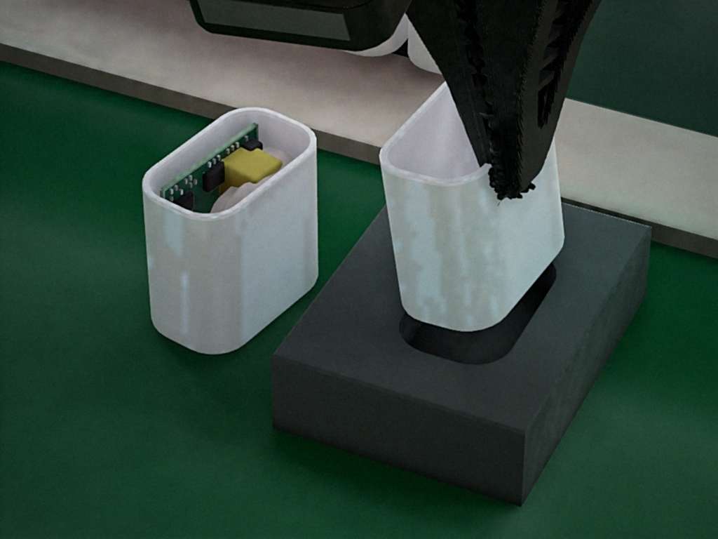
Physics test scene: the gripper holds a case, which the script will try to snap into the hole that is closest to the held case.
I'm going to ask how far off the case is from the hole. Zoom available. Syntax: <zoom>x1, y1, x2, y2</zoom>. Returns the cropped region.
<zoom>290, 60, 650, 420</zoom>
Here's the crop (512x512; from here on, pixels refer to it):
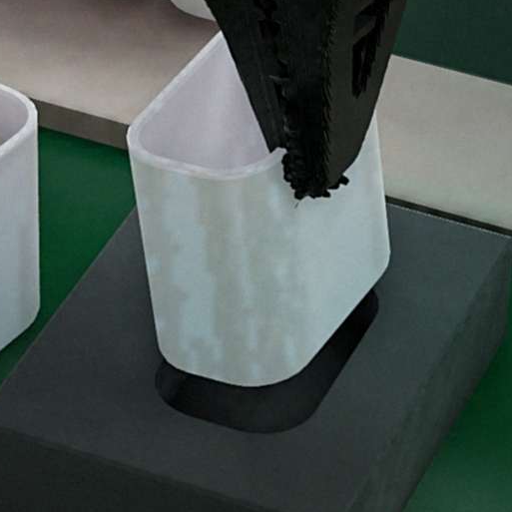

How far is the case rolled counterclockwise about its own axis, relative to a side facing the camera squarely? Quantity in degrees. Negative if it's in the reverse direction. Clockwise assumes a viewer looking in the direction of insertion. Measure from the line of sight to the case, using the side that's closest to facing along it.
-34

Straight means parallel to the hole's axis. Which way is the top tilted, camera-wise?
Away from the camera.

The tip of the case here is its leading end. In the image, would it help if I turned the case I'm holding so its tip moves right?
No

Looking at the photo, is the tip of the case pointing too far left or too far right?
It's pointing too far right.

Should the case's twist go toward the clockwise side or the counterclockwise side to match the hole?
counterclockwise

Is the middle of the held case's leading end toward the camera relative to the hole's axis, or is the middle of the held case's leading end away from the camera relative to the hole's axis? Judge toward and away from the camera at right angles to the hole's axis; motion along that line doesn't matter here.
Away

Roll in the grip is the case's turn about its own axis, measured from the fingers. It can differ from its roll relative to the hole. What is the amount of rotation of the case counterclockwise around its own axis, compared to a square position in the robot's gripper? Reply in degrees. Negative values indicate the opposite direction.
-7
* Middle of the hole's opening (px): (268, 341)
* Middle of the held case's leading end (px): (275, 302)
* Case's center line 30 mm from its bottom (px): (256, 153)
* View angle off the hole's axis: 51 deg
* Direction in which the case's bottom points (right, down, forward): [0.13, 0.80, 0.59]
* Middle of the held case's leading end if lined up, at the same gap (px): (268, 324)
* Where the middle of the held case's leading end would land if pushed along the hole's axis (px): (275, 319)
